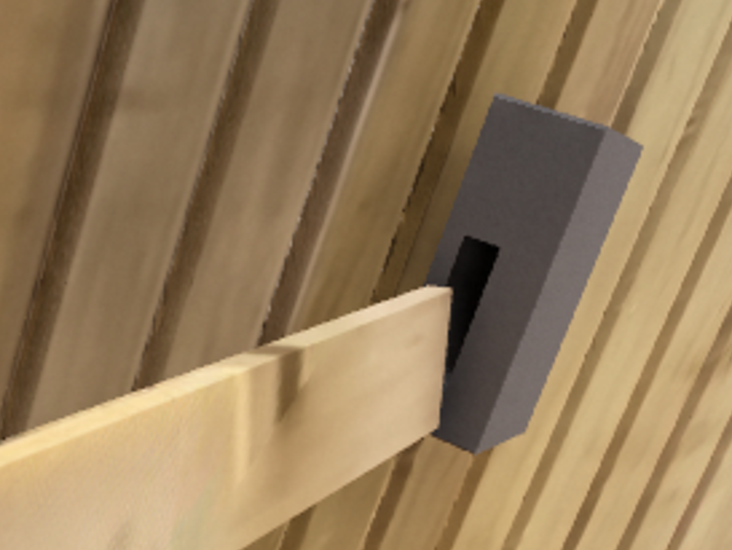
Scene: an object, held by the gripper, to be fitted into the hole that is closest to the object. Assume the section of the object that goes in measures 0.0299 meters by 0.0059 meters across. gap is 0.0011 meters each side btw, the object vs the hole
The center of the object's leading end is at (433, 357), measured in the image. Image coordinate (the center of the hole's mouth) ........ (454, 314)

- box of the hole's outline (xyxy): [410, 234, 500, 391]
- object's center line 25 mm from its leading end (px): (383, 382)
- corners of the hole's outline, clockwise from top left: (464, 234), (500, 247), (444, 391), (410, 377)
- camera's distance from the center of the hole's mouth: 26.5 cm
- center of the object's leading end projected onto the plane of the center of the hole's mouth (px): (438, 356)
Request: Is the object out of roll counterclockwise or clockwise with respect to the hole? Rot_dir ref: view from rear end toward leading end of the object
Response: counterclockwise
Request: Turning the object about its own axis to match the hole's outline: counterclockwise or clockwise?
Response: clockwise
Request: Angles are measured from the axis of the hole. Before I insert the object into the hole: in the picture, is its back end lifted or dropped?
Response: Dropped
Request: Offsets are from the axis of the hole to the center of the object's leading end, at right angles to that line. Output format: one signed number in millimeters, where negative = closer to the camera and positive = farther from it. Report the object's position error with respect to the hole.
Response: 5
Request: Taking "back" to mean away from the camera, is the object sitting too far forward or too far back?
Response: too far back
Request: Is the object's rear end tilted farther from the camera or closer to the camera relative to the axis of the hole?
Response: farther
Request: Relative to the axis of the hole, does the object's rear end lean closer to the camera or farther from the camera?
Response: farther
